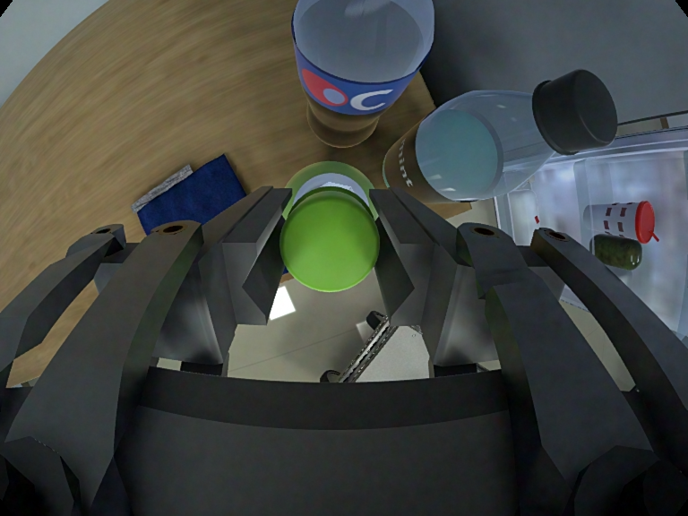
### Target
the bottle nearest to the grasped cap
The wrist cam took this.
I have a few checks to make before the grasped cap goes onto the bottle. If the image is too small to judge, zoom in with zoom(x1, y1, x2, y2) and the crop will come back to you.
zoom(260, 150, 400, 290)
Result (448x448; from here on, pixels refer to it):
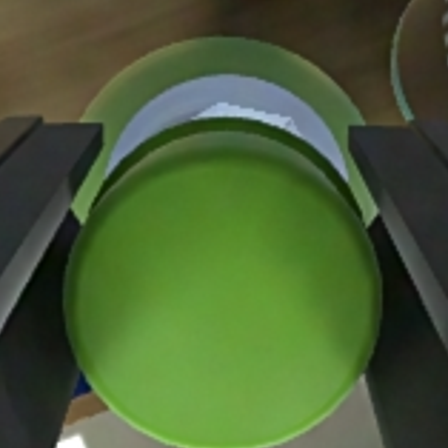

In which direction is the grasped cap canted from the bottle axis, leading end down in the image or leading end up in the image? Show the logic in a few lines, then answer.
Leading end at (225, 259)
20 mm back along its center line: (222, 303)
If it were straight, that would be at (231, 273)
The difference has a component of 29.3 px down in the image
At about 10.63 px/mm, that's 29.3 / 10.63 = 2.8 mm
Its back end leans asin(2.8 / 20) = 8° that way, so its leading end points up in the image
Answer: Up

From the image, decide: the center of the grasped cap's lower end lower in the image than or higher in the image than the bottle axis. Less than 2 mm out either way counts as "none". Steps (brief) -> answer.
Leading end at (225, 259), bottle at (235, 196)
Gap along the axis ≈ 24.5 mm
Pushed straight on, it lands at (219, 247)
Its miss has a component of 51.3 px down in the image
Scale that way ≈ 7.07 px/mm
Offset = 51.3 / 7.07 = 7.3 mm
Answer: Lower
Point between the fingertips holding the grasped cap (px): (224, 208)
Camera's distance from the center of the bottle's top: 13.0 cm
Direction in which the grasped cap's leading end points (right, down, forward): [-0.03, -0.29, 0.96]
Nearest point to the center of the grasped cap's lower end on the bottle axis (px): (244, 196)
